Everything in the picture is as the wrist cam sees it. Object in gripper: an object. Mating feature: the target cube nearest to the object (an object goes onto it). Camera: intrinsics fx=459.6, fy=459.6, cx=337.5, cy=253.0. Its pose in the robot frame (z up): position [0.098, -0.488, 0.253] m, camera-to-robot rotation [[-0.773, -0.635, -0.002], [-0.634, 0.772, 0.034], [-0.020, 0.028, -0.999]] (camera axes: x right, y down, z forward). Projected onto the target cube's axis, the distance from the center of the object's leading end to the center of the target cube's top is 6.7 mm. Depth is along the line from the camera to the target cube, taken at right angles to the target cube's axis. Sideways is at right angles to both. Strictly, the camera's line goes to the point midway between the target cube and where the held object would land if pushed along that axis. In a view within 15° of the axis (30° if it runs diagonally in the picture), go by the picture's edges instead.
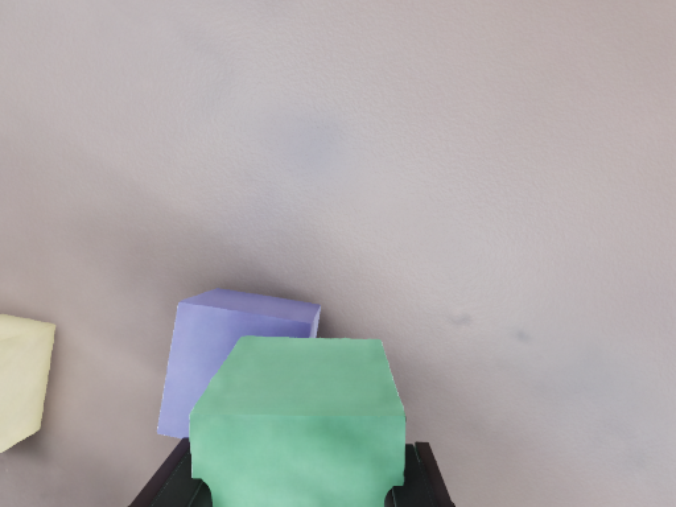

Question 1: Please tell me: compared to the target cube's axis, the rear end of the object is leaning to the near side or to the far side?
far side

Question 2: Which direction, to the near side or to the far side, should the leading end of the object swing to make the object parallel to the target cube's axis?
far side

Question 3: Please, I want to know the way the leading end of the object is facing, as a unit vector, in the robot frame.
[0.11, -0.11, -0.99]

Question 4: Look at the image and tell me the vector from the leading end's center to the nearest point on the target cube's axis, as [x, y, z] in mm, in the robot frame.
[31.1, 15.5, 0.0]

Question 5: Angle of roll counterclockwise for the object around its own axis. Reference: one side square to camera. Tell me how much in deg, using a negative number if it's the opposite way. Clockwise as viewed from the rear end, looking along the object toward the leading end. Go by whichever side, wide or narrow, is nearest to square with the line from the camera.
6

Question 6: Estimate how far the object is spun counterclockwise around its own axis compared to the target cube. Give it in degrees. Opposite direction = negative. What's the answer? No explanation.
9

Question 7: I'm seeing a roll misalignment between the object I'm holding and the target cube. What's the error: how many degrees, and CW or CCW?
9° CCW

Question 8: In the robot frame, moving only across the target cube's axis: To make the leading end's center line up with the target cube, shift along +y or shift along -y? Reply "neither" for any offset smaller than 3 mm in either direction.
+y

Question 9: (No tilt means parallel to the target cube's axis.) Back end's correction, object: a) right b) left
b

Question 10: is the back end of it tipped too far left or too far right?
right

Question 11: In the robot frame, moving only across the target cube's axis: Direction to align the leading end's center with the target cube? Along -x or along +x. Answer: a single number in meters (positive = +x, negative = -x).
0.0311
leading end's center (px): [310, 403]
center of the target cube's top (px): [233, 379]
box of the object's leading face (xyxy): [240, 335, 381, 468]
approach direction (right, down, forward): [0.02, -0.03, 1.00]
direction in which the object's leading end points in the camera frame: [0.00, -0.18, 0.98]
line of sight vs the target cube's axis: 22 degrees
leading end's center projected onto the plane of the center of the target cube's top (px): [312, 397]
